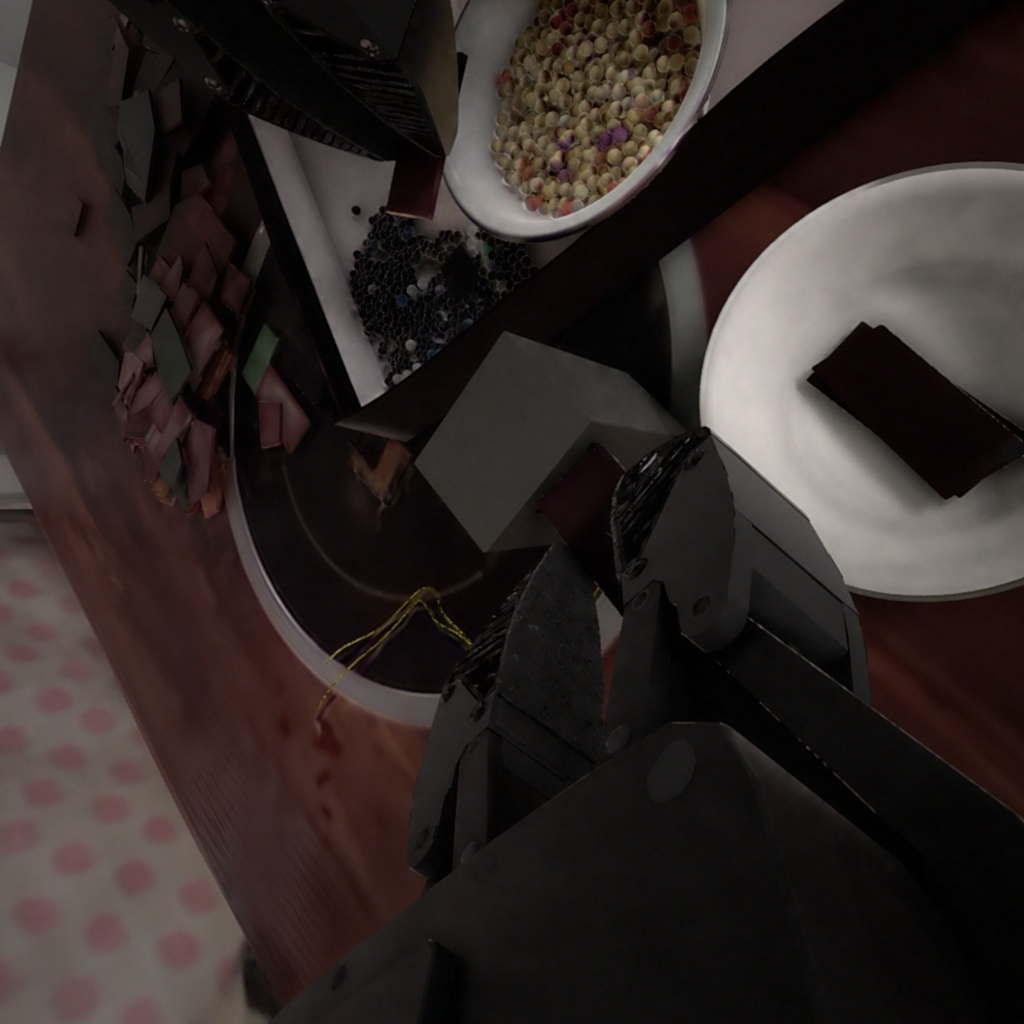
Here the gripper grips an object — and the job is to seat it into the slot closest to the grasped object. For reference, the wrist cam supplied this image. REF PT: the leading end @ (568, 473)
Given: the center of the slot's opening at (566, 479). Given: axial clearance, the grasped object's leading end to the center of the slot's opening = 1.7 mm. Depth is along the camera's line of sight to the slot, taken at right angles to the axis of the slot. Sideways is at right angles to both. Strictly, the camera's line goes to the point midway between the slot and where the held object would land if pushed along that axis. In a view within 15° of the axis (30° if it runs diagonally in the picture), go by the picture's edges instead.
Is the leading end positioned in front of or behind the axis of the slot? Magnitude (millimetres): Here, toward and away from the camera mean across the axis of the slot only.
5.8 mm in front

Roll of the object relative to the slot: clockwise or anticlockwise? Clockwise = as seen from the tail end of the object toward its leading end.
clockwise

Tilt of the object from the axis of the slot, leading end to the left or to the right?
right

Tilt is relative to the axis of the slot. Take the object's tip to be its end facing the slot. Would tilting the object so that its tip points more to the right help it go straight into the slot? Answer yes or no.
no

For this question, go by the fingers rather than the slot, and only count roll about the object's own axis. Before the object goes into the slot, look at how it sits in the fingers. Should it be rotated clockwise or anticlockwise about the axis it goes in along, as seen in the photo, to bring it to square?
It should be rotated anticlockwise.

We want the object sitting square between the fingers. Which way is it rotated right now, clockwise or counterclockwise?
Right now it's rotated clockwise, by 11°.

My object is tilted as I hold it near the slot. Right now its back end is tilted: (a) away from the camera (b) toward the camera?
b

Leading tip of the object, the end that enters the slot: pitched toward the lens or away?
Away

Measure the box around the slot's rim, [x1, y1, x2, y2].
[533, 442, 600, 513]

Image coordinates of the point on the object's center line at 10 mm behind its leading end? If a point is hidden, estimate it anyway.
(588, 498)

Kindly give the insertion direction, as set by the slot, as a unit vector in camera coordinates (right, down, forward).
[-0.59, -0.70, 0.40]

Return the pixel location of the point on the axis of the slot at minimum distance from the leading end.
(569, 483)

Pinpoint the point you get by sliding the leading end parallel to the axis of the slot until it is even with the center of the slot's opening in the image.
(565, 469)
